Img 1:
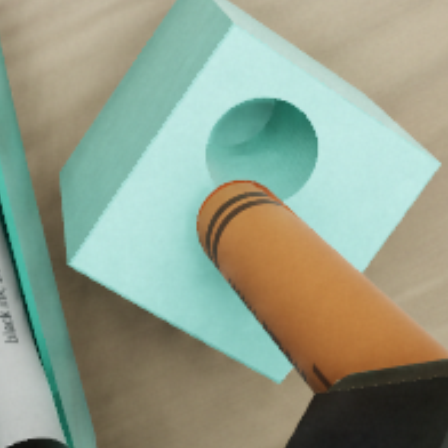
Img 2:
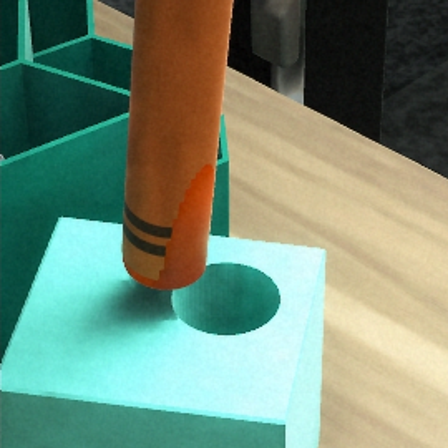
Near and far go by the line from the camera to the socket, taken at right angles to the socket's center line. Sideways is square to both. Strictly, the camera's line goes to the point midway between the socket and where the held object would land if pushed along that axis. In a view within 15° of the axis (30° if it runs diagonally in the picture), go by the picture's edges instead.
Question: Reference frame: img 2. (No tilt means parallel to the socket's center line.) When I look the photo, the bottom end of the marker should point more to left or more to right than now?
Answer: right
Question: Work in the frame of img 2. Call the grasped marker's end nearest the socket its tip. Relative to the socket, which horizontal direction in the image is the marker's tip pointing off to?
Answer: Left
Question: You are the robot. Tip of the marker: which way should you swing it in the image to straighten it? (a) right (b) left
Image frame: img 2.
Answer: a
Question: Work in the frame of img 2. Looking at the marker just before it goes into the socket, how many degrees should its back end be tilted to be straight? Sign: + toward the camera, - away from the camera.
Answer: -3.8°
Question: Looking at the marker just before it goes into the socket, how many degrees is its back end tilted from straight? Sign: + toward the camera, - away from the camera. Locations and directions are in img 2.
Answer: +3.8°
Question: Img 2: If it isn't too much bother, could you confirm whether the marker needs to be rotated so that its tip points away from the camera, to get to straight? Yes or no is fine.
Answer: No
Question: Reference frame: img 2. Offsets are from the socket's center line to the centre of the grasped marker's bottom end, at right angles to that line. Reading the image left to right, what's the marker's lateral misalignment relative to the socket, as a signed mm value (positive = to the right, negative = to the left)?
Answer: -10.5 mm
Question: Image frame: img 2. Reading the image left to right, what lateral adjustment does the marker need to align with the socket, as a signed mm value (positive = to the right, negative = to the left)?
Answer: +10.5 mm
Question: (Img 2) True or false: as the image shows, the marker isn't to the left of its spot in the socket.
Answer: False
